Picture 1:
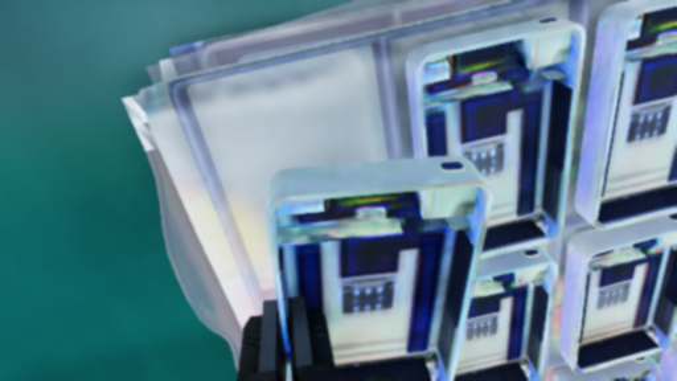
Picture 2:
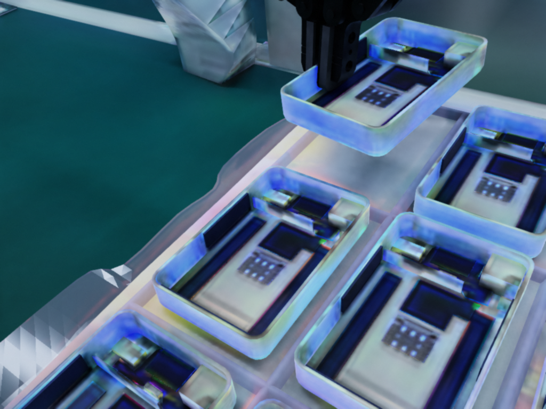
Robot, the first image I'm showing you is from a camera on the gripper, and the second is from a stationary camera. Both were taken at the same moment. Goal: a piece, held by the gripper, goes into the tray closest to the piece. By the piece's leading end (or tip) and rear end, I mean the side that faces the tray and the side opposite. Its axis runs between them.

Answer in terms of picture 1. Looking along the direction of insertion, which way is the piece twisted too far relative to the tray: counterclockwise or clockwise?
clockwise
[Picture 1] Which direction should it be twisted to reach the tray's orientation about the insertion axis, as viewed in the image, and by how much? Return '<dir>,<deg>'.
counterclockwise,9.0
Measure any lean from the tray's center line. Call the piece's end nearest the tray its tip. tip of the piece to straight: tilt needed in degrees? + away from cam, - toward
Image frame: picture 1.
+2.4°
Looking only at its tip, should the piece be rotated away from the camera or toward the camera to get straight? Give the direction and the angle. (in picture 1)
Away from the camera, 2.4°
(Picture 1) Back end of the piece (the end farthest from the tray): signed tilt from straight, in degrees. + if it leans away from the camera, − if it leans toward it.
2.4°
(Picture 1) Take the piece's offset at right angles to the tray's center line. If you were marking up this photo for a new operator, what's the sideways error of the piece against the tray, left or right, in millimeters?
Right, 14 mm
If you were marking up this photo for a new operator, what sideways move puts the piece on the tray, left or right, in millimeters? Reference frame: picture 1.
Left, 14 mm
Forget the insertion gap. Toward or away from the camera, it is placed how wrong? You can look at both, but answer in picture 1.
Too far away from the camera
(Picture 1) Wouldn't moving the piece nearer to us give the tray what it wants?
Yes
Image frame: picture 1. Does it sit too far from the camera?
Yes.
